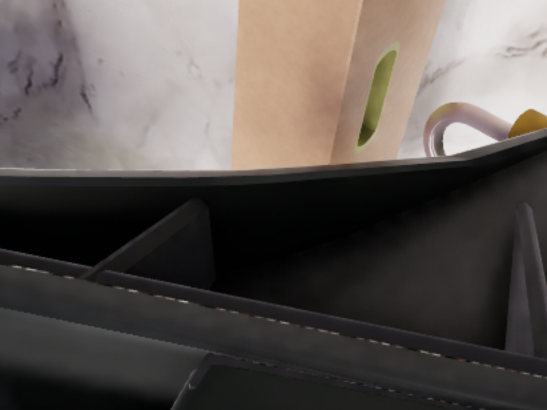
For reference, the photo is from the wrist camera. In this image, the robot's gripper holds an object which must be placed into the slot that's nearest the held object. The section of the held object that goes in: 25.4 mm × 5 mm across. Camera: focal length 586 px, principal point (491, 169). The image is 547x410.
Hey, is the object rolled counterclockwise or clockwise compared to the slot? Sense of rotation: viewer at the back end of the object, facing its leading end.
Clockwise
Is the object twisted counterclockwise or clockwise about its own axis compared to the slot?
Clockwise
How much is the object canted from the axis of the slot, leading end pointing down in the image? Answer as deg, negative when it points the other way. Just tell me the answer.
1.1
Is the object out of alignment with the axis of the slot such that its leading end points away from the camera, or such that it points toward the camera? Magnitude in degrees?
Away, 13.5 deg
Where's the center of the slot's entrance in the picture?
(376, 100)
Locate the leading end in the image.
(425, 128)
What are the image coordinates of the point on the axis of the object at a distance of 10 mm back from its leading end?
(457, 146)
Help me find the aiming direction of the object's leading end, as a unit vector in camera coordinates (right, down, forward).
[-0.82, -0.46, 0.33]
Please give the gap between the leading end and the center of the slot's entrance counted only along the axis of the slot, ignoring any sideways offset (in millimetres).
15 mm
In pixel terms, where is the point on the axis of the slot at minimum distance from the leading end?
(425, 129)
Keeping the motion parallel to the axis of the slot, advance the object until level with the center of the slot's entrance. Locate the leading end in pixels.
(376, 100)
